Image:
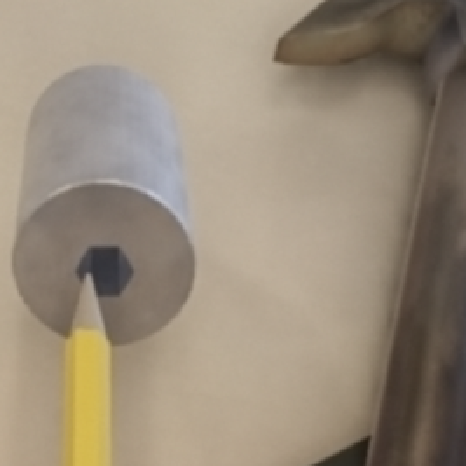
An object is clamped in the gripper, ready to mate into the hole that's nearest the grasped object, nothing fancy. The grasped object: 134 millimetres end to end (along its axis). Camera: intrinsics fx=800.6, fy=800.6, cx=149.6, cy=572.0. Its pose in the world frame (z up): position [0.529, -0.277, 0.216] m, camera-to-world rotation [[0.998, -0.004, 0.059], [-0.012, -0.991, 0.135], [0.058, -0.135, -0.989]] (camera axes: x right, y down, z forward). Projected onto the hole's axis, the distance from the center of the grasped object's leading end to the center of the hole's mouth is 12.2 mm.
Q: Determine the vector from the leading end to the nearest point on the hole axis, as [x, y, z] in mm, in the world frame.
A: [3.2, -3.4, -6.1]
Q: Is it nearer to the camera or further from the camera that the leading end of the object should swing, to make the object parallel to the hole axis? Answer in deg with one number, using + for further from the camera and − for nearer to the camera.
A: 13
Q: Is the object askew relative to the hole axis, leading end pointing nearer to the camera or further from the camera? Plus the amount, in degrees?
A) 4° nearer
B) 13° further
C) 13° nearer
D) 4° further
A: C
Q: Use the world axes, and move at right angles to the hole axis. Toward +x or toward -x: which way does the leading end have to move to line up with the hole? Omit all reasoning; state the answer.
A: +x
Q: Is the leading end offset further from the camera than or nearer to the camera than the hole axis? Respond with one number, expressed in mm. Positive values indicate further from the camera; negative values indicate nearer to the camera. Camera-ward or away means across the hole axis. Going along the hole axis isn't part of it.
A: -7
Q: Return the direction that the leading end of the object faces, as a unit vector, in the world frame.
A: [0.00, 0.96, -0.29]
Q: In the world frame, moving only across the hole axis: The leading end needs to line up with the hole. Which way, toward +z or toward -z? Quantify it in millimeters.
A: 6 mm -z
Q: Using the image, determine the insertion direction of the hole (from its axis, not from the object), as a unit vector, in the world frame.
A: [0.00, 0.87, -0.49]
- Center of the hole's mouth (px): (104, 272)
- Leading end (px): (88, 274)
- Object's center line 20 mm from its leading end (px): (87, 360)
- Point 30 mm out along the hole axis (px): (105, 366)
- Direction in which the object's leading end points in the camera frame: [-0.03, -0.91, 0.41]
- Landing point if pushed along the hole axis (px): (88, 239)
